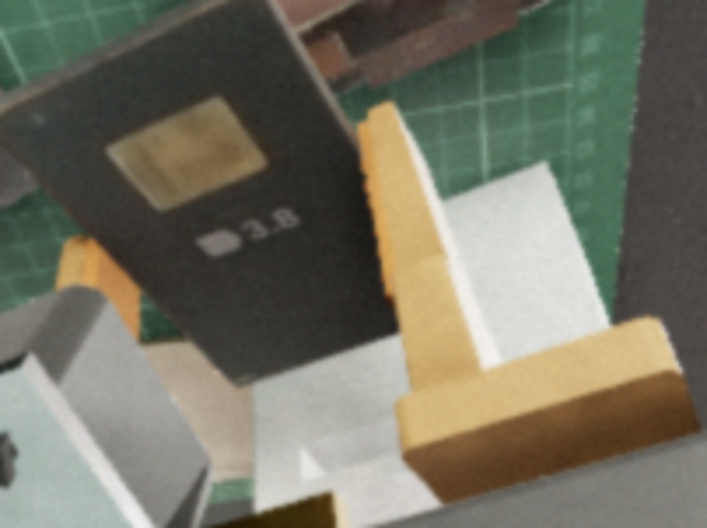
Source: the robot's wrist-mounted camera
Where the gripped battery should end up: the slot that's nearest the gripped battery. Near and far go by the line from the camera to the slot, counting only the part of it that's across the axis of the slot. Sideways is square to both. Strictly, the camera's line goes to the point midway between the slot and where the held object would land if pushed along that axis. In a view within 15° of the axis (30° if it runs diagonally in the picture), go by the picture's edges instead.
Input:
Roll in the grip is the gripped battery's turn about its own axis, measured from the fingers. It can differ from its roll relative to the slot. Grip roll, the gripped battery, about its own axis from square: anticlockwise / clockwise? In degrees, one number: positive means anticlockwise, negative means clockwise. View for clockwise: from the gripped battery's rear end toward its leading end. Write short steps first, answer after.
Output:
Across its leading end, its midline runs from (235, 381) to (456, 308)
Square in the fingers, that would run from (235, 383) to (456, 306)
So it's rolled about 1° clockwise
So: -1

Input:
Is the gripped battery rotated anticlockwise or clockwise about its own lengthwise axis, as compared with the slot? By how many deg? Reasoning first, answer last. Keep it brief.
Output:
Across its leading end, its midline runs from (235, 381) to (456, 308)
Matched to the slot, that would run from (235, 384) to (456, 305)
So it's rolled about 1° clockwise
So: 1 deg clockwise

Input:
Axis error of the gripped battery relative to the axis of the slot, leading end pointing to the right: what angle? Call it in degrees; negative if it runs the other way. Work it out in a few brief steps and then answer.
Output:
Leading end at (341, 346)
50 mm back along its center line: (206, 173)
If it were straight, that would be at (209, 173)
The difference has a component of 2.2 px to the left
At about 6.35 px/mm, that's 2.2 / 6.35 = 0.3 mm
Its rear end leans asin(0.3 / 50) = 0° that way
So: 0
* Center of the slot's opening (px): (410, 429)
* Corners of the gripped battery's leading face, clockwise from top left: (236, 373), (455, 299), (458, 317), (235, 390)
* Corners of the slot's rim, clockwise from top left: (300, 446), (523, 375), (533, 411), (302, 481)
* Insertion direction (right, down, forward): [0.45, 0.60, 0.66]
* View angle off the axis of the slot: 37 deg
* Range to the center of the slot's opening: 20.1 cm
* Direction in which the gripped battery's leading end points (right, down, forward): [0.46, 0.60, 0.66]
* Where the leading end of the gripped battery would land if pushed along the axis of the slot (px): (401, 424)
